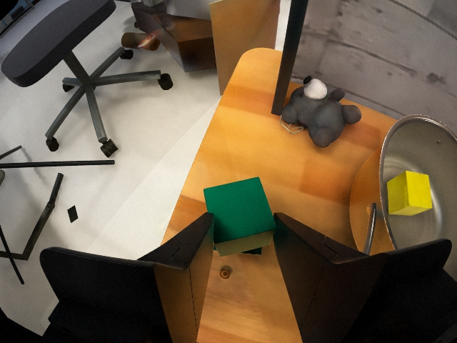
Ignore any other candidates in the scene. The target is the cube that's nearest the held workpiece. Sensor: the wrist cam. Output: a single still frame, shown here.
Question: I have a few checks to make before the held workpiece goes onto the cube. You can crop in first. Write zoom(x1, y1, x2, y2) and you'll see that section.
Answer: zoom(180, 190, 280, 290)
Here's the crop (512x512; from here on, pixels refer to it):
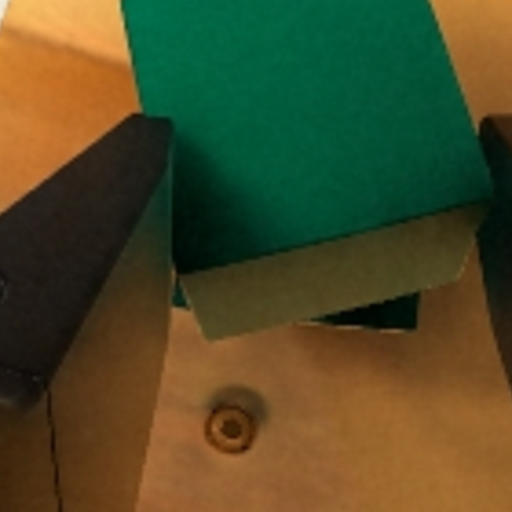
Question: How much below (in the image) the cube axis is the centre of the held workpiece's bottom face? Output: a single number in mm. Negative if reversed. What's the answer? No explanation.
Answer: 0
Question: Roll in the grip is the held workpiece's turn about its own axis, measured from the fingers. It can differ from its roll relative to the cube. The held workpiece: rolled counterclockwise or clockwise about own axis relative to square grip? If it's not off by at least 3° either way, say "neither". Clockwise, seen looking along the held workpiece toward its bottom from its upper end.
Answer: Counterclockwise
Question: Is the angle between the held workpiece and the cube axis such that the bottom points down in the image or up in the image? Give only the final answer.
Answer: Down
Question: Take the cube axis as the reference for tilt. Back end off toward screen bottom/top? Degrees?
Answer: Toward screen top, 13°
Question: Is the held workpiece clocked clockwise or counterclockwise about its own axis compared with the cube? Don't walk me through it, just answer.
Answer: Counterclockwise
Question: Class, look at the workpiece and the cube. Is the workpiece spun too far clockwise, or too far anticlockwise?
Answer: anticlockwise
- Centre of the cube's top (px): (306, 200)
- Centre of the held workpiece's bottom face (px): (301, 195)
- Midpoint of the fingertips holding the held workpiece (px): (304, 166)
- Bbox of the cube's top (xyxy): [168, 68, 438, 333]
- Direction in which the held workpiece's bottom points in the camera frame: [0.05, 0.56, 0.83]
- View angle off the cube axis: 7°
